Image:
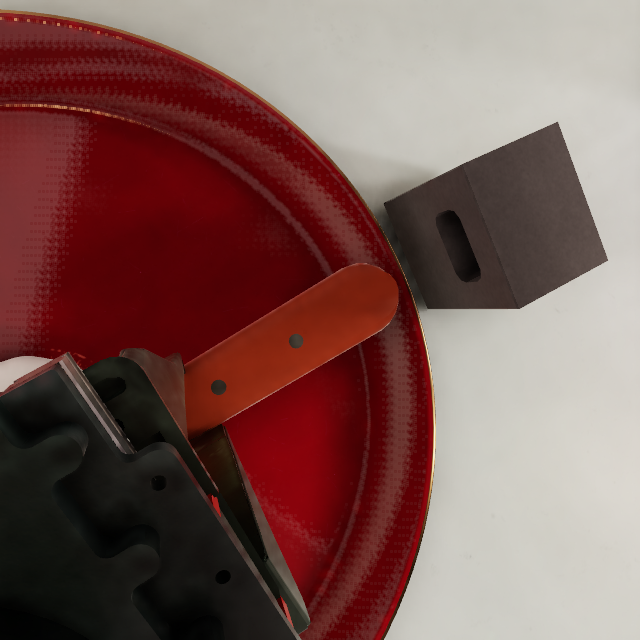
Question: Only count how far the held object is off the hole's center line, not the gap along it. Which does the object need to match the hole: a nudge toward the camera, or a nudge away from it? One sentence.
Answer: It needs a nudge toward the camera.
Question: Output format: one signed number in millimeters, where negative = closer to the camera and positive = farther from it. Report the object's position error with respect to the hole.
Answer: 4.5
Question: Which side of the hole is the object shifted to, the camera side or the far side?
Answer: The far side, 4.5 mm.
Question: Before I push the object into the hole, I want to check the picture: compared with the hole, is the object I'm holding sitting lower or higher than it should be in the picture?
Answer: lower
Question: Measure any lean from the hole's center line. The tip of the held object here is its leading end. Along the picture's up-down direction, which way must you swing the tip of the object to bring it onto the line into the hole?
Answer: Downward
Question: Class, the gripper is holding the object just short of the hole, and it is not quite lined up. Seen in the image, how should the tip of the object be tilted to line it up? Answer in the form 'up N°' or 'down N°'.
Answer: down 4°
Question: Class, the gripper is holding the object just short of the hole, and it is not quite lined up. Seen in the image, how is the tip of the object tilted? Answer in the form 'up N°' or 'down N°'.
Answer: up 4°
